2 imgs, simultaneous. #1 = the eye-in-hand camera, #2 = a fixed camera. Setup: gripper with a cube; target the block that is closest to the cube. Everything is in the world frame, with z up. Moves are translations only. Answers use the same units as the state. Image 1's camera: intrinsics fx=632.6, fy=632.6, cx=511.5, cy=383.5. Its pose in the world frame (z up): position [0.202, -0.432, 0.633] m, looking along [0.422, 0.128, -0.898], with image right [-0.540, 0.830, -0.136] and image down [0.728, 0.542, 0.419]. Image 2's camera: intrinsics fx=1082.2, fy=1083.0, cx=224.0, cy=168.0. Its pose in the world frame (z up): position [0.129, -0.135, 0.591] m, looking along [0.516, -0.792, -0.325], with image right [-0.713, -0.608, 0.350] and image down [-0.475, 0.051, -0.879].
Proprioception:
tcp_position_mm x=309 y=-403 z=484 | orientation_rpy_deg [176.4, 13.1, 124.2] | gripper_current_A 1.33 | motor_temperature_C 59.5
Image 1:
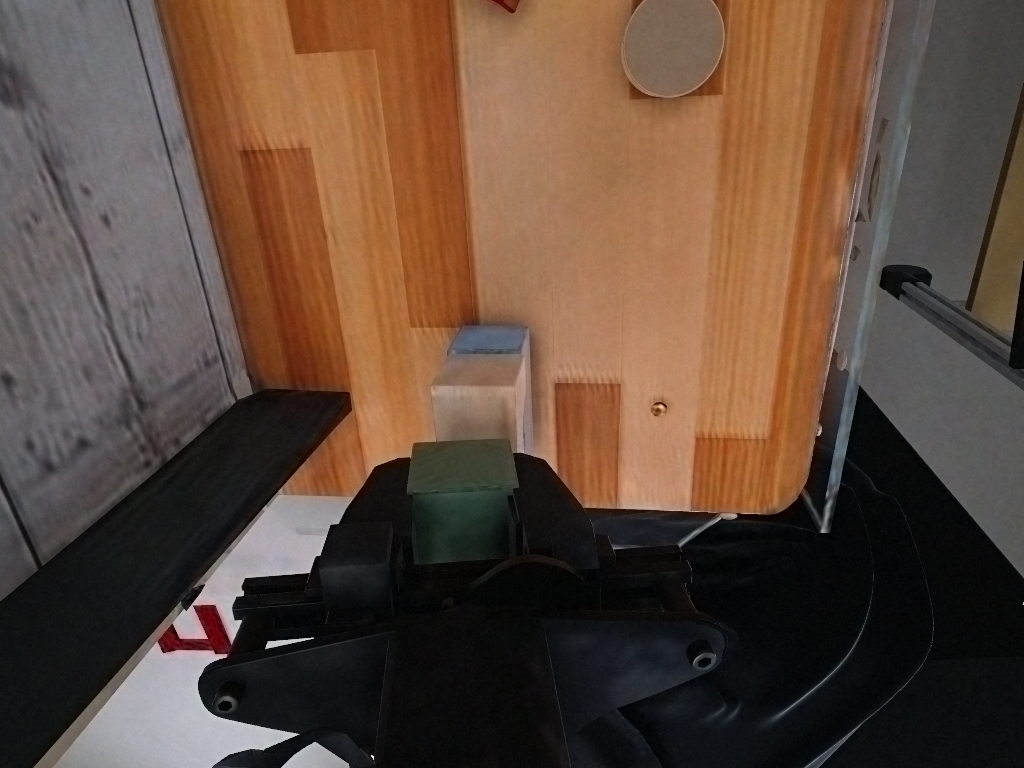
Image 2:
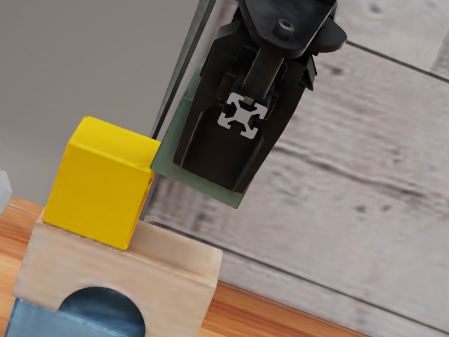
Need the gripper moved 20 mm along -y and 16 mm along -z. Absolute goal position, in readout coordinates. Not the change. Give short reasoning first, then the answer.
Now at x=309 y=-403 z=484
Move by x=0 y=-20 z=-16
x: 309 + 0 = 309
y: -403 - 20 = -423
z: 484 - 16 = 468
Answer: x=309 y=-423 z=468

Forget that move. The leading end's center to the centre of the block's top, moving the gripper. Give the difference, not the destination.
x=0 y=-3 z=-31
